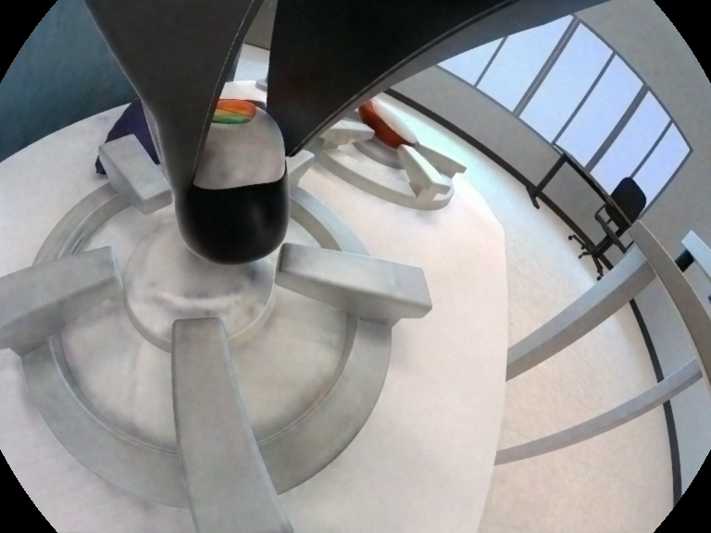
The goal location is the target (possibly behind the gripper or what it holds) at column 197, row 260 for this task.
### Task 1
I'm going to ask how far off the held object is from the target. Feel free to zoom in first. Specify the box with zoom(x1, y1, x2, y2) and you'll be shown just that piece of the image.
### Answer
zoom(70, 0, 400, 330)
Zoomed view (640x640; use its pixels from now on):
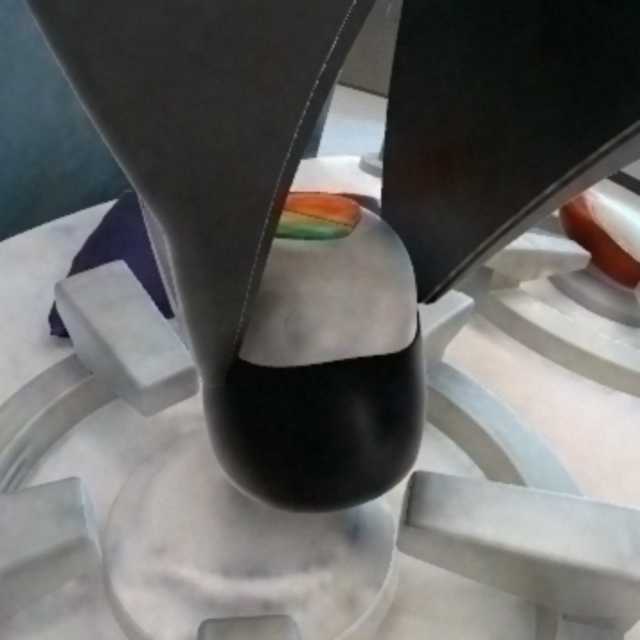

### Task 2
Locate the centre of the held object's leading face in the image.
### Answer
[311, 426]

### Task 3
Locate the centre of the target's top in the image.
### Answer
[246, 505]

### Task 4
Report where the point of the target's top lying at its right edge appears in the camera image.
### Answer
[359, 504]

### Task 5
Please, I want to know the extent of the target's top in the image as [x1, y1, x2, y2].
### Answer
[136, 425, 358, 610]

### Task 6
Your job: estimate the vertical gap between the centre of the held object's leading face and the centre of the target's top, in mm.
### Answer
13.2 mm

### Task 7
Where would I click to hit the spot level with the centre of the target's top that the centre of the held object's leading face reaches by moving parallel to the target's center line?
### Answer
[305, 489]

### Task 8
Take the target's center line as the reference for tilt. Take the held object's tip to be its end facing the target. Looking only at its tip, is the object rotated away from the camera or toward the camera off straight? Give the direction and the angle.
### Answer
Toward the camera, 3.7°

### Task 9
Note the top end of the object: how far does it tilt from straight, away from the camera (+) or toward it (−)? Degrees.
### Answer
3.7°

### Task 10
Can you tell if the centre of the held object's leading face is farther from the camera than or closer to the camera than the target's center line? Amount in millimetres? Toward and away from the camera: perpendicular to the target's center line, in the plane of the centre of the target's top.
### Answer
Farther, 3.1 mm

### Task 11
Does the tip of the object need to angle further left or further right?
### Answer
Further left

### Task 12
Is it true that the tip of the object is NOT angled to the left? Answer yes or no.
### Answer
yes

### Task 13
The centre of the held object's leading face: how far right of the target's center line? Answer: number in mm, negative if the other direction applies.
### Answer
9.4
